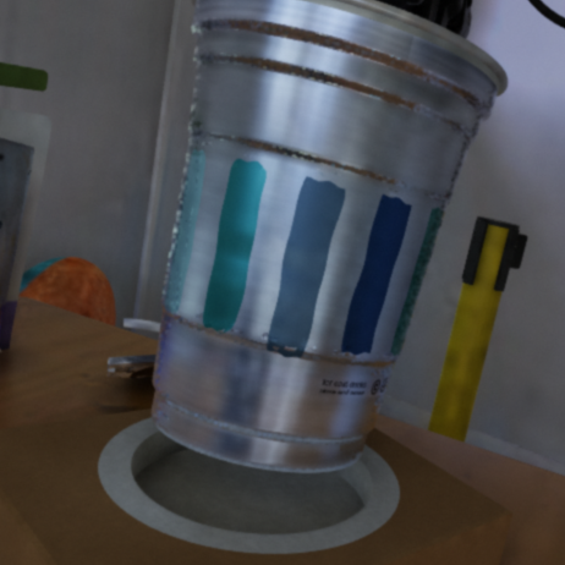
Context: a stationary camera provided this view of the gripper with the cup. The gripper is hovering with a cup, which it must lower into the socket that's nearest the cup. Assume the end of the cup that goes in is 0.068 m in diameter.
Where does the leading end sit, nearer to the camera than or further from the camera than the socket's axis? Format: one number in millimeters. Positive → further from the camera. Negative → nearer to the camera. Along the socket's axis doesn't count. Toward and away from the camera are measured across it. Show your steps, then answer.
Leading end at x=259, y=433, socket at x=256, y=467
Gap along the axis ≈ 6.6 mm
Pushed straight in, it lands at x=255, y=452
Its miss has a component of 14.7 px further from the camera
Scale that way ≈ 1.5 px/mm
Offset = 14.7 / 1.5 = 9.8 mm
Answer: 9.8

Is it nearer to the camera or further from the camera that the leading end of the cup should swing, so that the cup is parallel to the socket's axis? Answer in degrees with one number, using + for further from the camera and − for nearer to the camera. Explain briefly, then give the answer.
Leading end at x=259, y=433
50 mm back along its center line: x=296, y=278
If it were straight, that would be at x=285, y=280
The difference has a component of 5.2 px further from the camera
At about 0.74 px/mm, that's 5.2 / 0.74 = 7.0 mm
Its top leans asin(7.0 / 50) = 8° that way, so its leading end points nearer to the camera
Answer: 8

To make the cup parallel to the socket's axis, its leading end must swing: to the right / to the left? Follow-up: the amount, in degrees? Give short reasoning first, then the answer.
Leading end at x=259, y=433
50 mm back along its center line: x=296, y=278
If it were straight, that would be at x=285, y=280
The difference has a component of 10.2 px to the right
At about 3.35 px/mm, that's 10.2 / 3.35 = 3.0 mm
Its top leans asin(3.0 / 50) = 3° that way, so its leading end points to the left
Answer: right, 3°
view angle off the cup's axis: 73°
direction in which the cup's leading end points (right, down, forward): [-0.25, 0.97, 0.07]
